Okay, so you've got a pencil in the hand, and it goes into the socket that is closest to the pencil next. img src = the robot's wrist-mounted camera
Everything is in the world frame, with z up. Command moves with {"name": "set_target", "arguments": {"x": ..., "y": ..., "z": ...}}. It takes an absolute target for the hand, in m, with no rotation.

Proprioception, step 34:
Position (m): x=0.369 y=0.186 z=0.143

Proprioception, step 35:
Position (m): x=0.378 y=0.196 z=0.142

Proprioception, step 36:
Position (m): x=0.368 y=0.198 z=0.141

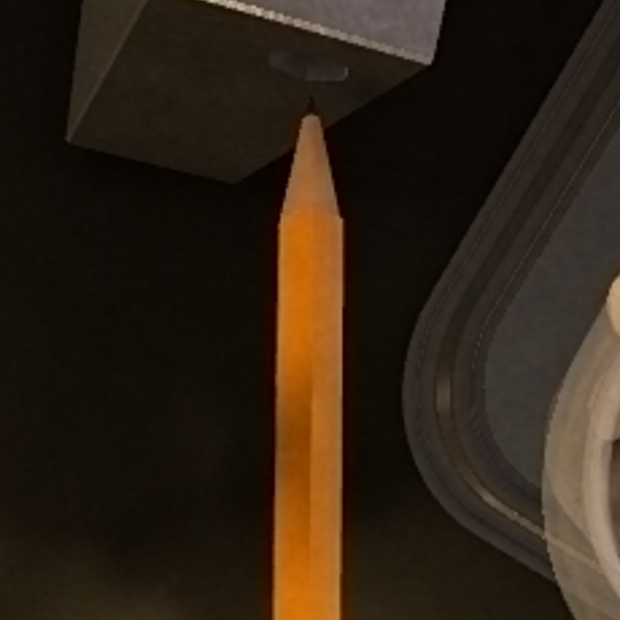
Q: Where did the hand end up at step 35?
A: x=0.378 y=0.196 z=0.142
